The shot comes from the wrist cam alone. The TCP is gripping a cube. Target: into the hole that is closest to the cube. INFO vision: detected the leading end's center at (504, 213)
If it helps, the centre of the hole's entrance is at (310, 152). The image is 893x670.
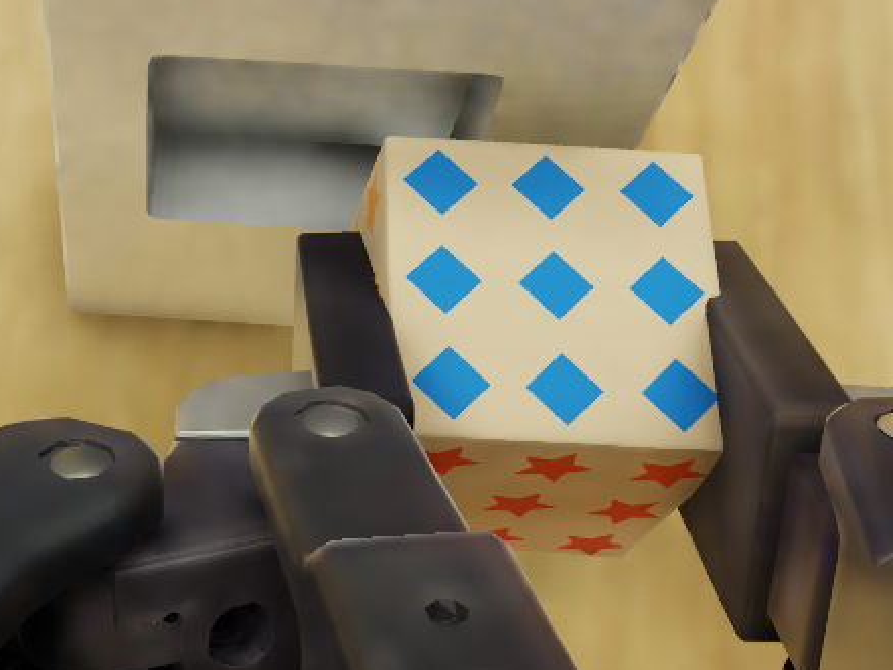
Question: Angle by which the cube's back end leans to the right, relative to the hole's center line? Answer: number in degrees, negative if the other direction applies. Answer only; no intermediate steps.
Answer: +1
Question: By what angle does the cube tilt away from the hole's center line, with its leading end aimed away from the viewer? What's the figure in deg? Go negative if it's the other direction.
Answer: +1
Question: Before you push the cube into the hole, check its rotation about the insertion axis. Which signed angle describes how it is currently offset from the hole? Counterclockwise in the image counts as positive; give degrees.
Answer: -3°
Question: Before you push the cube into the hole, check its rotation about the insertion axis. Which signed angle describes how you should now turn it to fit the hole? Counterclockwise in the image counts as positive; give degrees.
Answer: +3°
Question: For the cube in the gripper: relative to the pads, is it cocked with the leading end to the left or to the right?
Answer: Right
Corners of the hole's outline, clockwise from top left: (147, 53), (508, 74), (447, 236), (145, 218)
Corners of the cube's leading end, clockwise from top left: (384, 122), (706, 149), (605, 290), (331, 267)
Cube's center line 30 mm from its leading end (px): (515, 496)
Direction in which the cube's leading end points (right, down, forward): [0.07, -0.90, 0.44]
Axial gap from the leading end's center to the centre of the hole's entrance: 6 mm
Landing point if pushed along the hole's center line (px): (502, 158)
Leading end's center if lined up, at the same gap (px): (308, 206)
